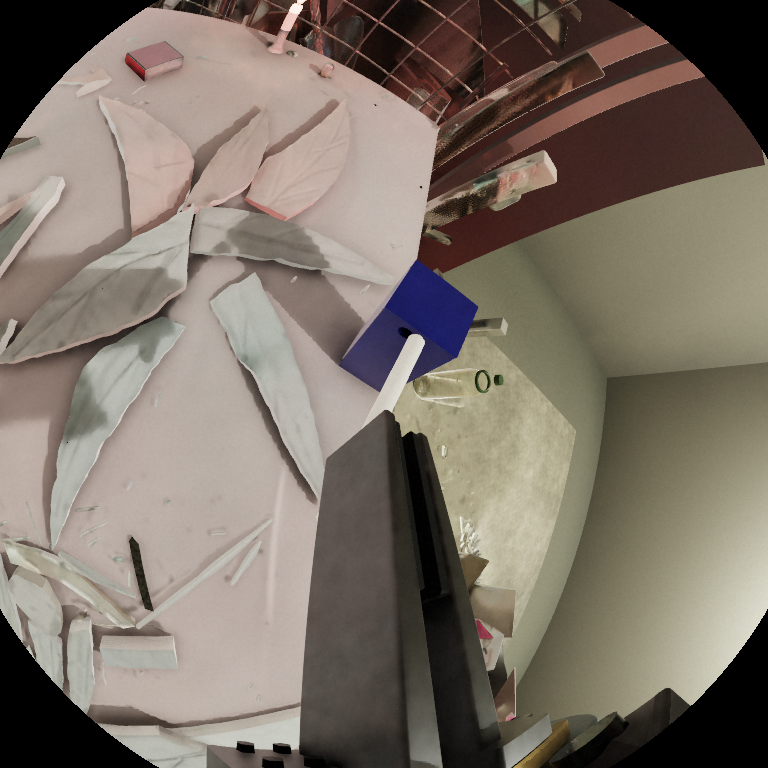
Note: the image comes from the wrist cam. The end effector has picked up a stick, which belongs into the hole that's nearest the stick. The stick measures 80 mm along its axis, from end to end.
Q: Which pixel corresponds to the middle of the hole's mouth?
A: [405, 333]
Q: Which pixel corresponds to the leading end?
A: [418, 337]
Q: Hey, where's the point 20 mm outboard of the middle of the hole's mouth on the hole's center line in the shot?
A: [384, 369]
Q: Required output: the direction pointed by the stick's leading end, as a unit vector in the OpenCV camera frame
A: [0.43, -0.84, 0.32]
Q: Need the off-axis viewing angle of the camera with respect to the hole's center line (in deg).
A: 58 degrees
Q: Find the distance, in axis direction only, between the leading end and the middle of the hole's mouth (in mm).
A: 4.3 mm
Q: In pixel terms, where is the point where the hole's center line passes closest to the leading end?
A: [401, 340]
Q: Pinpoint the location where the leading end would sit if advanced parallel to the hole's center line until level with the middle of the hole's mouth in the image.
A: [422, 329]
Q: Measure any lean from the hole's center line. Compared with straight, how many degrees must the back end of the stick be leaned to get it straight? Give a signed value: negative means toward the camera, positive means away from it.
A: -3°
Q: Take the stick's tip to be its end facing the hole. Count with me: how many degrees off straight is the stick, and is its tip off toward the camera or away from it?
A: 3 degrees, toward the camera.
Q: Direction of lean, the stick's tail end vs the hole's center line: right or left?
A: Right
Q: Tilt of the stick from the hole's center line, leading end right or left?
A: Left
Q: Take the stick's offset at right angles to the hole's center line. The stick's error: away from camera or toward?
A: Toward the camera.
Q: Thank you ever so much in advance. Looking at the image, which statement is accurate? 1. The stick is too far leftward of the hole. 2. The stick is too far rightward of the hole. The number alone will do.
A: 2
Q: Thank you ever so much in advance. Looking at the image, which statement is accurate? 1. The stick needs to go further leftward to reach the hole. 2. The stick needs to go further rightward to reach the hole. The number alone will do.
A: 1
